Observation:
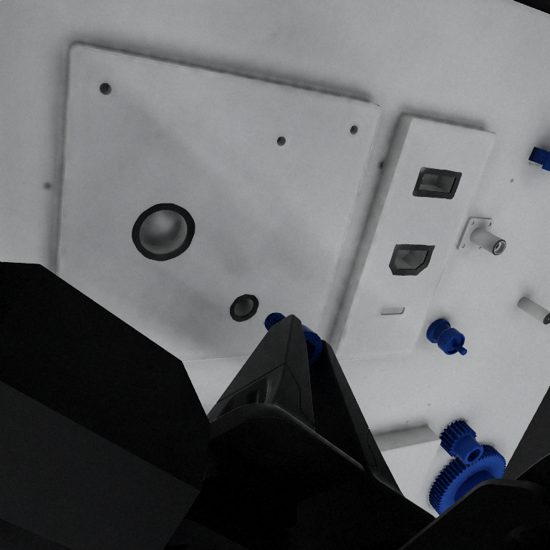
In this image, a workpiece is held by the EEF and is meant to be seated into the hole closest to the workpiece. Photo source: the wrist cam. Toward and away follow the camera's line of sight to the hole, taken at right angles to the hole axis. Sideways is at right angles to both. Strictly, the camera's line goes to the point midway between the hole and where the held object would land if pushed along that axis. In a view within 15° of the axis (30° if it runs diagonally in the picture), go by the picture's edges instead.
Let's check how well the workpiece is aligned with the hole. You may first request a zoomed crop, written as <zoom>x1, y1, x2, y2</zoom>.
<zoom>200, 260, 300, 360</zoom>
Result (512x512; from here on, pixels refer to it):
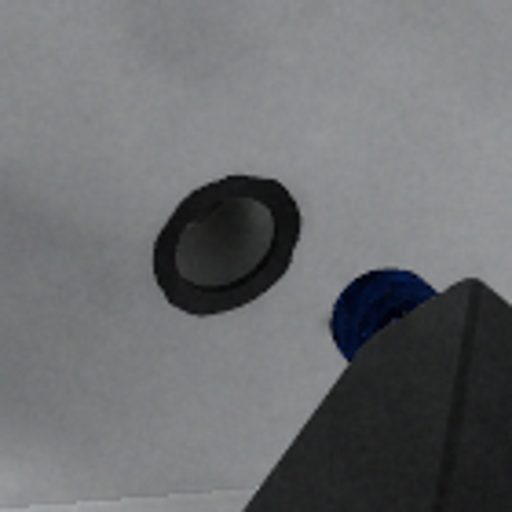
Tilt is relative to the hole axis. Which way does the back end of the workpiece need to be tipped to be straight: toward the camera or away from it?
The back end needs to be tipped away from the camera.
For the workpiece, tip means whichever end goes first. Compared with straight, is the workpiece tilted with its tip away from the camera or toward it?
It's tilted with its tip away from the camera.
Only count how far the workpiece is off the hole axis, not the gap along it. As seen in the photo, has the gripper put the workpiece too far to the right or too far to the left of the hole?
It has put it too far to the right.
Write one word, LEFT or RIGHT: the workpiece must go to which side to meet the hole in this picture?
LEFT
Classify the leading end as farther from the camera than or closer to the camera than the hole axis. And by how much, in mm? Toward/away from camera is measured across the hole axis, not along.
0 mm
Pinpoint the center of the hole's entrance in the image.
(227,245)
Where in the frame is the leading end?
(382,317)
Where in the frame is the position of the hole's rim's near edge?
(200,211)
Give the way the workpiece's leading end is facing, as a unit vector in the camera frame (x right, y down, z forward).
[-0.37, -0.24, 0.90]
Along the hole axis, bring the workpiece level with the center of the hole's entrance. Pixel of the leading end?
(286,197)
